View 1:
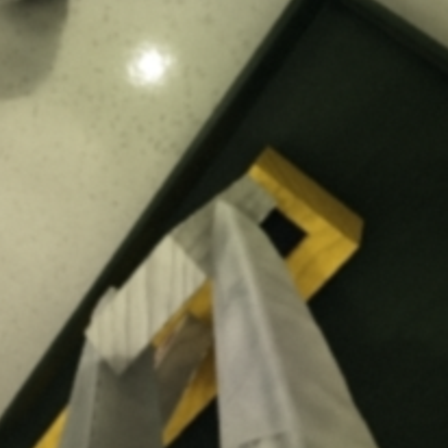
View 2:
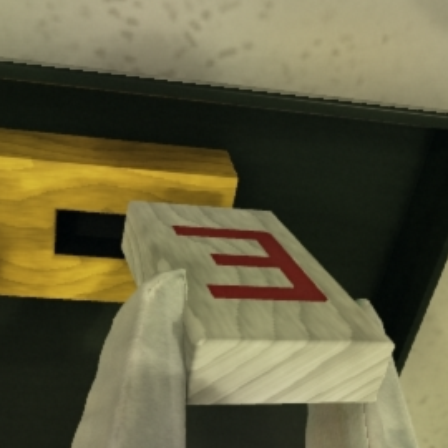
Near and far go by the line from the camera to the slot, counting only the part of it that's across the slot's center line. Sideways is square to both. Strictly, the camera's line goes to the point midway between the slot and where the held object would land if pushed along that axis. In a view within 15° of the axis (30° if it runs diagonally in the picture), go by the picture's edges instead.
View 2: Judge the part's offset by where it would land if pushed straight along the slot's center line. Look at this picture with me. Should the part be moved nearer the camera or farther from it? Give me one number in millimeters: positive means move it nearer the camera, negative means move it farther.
-11 mm

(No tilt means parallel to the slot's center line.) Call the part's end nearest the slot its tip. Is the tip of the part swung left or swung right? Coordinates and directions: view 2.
It's swung left.

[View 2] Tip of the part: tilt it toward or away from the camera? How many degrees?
Toward, 4.1°

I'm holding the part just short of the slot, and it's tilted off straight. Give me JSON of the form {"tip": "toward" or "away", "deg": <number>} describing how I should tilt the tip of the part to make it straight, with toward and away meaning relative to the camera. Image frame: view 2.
{"tip": "toward", "deg": 4.1}

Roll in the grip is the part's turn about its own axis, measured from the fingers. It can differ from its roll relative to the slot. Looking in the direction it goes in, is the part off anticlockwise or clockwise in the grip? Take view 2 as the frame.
anticlockwise

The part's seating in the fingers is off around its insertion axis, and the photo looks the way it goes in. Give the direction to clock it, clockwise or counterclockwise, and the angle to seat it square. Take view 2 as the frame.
clockwise, 12.0°

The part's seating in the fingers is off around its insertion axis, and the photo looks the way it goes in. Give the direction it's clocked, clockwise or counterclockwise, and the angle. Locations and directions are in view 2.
counterclockwise, 12.0°

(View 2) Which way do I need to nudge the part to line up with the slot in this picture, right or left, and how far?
Left, 17 mm

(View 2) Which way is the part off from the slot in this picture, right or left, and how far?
Right, 17 mm

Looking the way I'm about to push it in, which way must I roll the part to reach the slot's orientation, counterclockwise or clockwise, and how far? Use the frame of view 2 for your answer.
Counterclockwise, 2.8°.
